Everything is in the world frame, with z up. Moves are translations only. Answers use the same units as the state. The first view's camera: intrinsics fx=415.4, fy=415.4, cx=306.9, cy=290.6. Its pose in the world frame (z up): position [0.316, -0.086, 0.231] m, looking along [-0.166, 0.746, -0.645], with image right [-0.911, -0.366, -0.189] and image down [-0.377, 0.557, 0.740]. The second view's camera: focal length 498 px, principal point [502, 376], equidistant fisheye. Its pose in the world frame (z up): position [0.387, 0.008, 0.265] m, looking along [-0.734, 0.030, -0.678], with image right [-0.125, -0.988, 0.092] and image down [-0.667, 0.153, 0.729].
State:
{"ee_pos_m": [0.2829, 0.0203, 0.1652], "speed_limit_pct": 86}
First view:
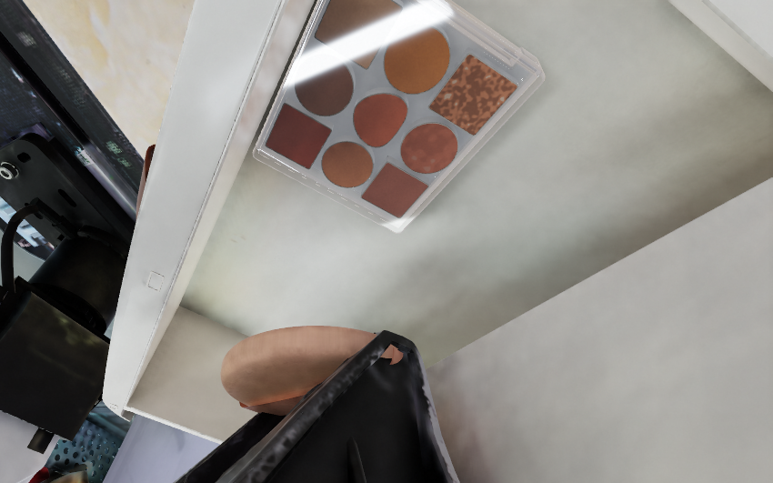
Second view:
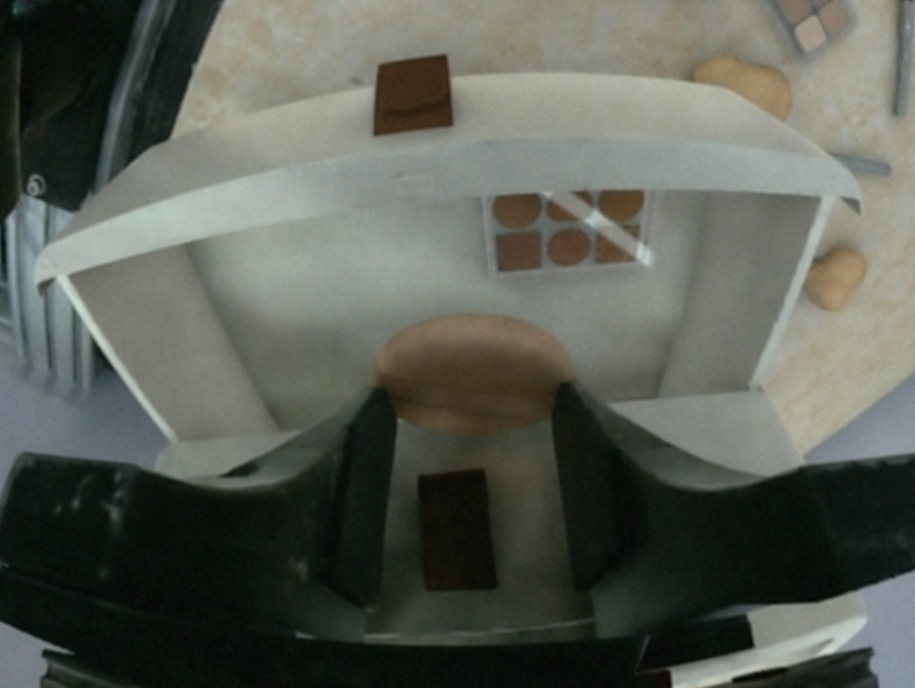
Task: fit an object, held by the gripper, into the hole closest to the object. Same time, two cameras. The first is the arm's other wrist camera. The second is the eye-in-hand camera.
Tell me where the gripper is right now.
[0.2829, 0.0203, 0.1652]

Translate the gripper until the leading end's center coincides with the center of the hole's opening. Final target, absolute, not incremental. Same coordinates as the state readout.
[0.2909, 0.0290, 0.1546]

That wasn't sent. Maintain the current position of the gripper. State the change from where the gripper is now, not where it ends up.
[0.0000, 0.0000, 0.0000]

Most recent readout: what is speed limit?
86%
